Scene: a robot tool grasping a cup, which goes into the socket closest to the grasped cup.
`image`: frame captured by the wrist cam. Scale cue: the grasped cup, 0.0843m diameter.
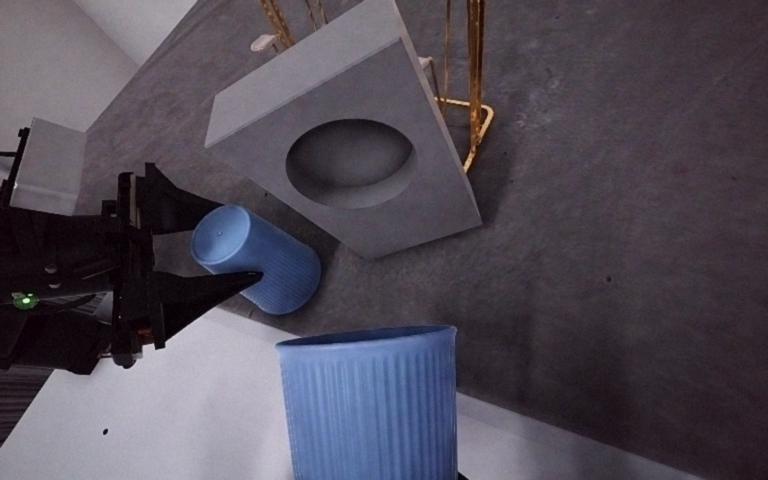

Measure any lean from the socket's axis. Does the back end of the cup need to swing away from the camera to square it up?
No
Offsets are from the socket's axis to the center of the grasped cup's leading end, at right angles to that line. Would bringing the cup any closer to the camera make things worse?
Yes
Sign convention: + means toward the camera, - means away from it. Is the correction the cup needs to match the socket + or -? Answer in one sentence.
The correction is -.
